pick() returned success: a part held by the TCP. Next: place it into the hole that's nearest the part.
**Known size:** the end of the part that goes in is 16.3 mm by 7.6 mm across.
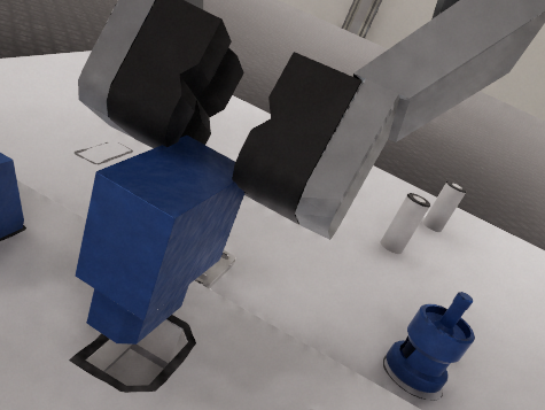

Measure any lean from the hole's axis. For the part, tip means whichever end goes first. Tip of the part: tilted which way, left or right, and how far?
2° to the right
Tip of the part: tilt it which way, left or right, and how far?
2° to the left
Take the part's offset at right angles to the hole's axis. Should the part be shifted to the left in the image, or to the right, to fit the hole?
It should be shifted to the right.
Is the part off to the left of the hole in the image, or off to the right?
It's off to the left.
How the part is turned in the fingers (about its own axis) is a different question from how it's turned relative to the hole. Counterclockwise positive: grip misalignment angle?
-3°
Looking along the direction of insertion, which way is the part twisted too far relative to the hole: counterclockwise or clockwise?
clockwise
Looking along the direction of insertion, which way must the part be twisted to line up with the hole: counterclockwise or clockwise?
counterclockwise
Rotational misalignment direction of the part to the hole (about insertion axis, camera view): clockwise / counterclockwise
clockwise
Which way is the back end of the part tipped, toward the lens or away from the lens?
Toward the lens
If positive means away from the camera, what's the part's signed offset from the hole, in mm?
+1.5 mm
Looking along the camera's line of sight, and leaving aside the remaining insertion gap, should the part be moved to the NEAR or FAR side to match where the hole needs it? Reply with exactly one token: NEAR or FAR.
NEAR
